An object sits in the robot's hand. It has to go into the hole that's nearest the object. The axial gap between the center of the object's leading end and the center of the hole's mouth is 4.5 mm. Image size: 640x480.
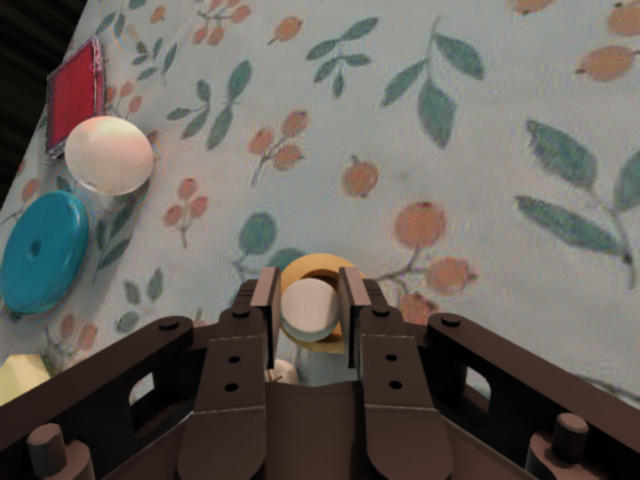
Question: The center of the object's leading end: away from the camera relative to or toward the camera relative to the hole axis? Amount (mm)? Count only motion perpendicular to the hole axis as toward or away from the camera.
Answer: toward, 13 mm
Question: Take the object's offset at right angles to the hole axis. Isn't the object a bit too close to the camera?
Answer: Yes
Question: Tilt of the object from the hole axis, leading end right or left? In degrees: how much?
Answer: right, 8°
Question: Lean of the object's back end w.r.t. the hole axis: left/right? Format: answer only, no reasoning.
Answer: left
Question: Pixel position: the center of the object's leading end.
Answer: (310, 314)
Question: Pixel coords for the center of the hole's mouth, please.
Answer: (324, 295)
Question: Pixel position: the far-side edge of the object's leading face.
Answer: (319, 289)
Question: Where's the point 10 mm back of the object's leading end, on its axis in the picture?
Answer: (309, 304)
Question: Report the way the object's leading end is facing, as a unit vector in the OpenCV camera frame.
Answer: [-0.02, 0.54, 0.84]
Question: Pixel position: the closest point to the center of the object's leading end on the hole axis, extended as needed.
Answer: (326, 290)
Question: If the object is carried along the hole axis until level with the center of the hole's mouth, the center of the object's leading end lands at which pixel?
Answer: (308, 318)
